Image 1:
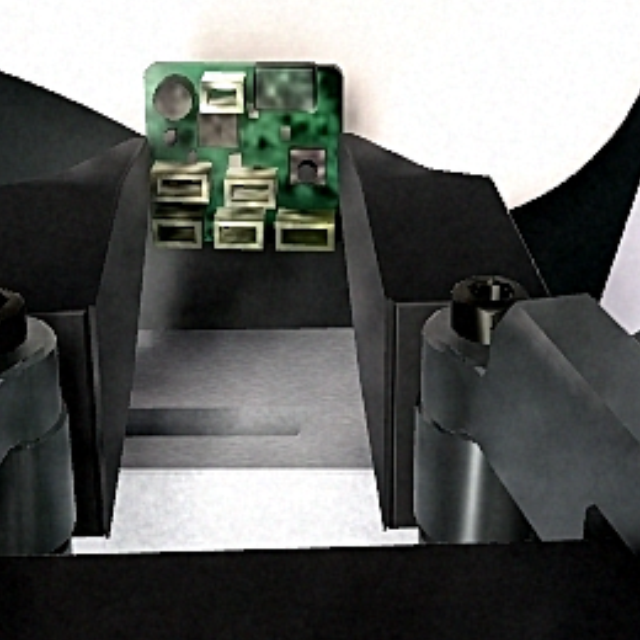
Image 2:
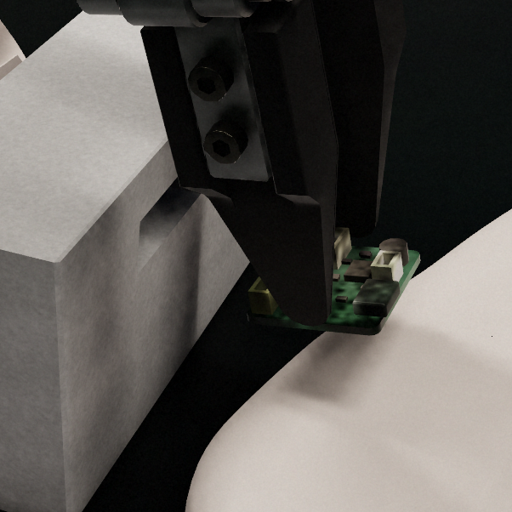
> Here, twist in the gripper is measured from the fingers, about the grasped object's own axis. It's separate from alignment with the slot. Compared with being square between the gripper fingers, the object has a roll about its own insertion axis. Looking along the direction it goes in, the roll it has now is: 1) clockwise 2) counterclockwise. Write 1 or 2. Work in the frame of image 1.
1
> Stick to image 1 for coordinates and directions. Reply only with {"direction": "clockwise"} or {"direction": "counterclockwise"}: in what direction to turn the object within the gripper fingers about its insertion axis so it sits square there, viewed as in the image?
{"direction": "counterclockwise"}
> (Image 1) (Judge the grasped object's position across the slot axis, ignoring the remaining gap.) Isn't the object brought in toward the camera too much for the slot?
No
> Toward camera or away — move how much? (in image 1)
2 mm toward the camera.
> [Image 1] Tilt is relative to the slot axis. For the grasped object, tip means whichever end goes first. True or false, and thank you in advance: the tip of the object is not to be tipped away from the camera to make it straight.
True
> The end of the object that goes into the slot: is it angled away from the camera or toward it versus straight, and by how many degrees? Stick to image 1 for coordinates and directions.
Away from the camera, 12°
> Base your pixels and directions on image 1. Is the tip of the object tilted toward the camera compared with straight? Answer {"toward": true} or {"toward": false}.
{"toward": false}
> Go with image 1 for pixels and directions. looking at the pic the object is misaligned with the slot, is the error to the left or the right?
to the right
